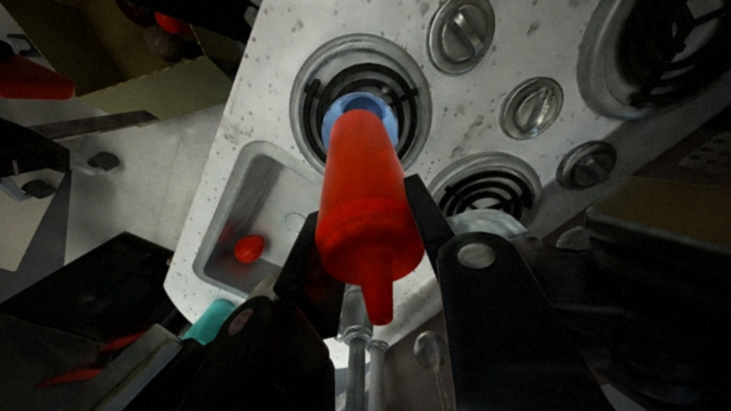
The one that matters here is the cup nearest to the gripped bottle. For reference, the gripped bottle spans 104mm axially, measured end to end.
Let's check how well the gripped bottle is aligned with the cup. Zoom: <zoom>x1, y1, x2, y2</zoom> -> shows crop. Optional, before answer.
<zoom>180, 50, 480, 350</zoom>
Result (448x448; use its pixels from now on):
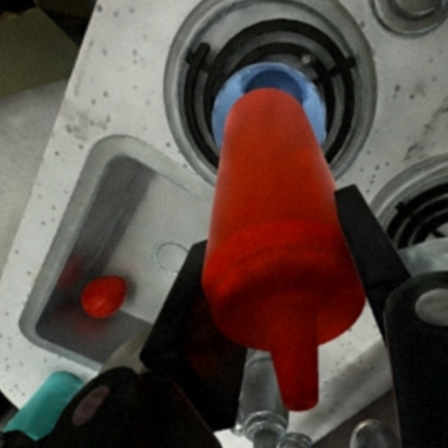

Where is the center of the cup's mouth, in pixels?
(269, 127)

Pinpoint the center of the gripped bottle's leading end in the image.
(267, 130)

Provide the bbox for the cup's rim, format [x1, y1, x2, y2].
[214, 66, 324, 178]

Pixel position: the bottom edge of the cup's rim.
(270, 179)

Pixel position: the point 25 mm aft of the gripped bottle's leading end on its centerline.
(270, 159)

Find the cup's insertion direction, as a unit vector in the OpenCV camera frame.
[0.01, -0.48, 0.87]

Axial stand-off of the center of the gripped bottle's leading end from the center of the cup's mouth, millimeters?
Unclear when looking along the axis: probably 0 to 9 mm. A look from the side would help.

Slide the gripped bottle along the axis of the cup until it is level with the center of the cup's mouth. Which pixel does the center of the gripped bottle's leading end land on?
(267, 127)

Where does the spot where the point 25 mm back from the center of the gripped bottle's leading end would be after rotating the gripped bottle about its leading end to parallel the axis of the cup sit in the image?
(264, 146)

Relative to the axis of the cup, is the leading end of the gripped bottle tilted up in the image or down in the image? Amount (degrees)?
10.5° up

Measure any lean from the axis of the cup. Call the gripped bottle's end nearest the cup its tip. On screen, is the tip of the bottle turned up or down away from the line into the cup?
up

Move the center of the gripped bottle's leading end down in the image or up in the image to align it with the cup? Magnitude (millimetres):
0.0 mm

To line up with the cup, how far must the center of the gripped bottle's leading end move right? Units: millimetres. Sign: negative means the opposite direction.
0.8

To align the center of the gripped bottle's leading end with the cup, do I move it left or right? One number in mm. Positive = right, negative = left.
0.8
